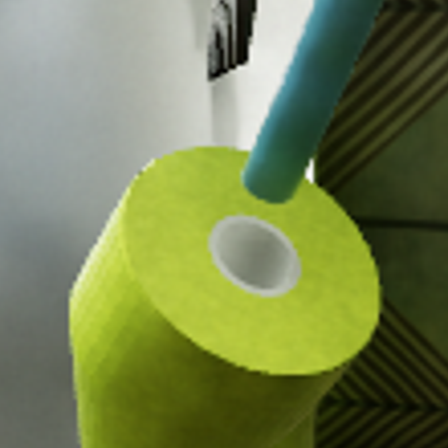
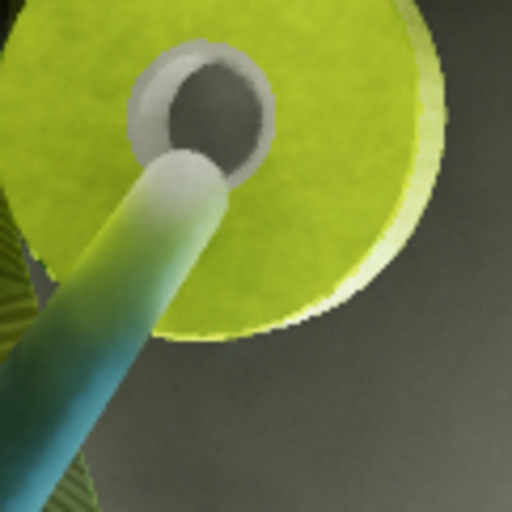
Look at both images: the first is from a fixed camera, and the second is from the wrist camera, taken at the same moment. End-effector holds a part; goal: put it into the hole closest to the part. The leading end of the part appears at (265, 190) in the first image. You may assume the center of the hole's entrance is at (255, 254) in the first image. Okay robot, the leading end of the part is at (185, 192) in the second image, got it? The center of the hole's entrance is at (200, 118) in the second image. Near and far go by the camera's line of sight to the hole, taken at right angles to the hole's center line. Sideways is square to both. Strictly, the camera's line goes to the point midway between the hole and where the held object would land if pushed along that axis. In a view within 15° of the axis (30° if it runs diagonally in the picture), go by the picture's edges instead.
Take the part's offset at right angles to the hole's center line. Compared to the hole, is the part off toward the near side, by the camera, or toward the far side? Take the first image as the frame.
Toward the far side, 4.4 mm.
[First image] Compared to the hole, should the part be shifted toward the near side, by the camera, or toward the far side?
Toward the near side, 4.4 mm.
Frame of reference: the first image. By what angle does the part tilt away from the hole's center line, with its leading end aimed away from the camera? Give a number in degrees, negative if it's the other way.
-11
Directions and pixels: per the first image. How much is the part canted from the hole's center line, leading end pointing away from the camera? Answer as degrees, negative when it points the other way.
-11
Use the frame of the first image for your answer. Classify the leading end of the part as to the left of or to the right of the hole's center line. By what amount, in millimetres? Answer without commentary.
3.2 mm left
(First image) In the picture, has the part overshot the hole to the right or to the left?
It has overshot to the left.
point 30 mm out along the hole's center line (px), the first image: (376, 81)
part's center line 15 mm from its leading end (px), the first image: (312, 83)
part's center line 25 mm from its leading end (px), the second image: (123, 282)
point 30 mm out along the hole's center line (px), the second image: (123, 110)
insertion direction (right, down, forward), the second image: [0.27, -0.19, 0.94]
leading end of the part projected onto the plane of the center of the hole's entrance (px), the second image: (197, 192)
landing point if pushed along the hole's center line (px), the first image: (247, 217)
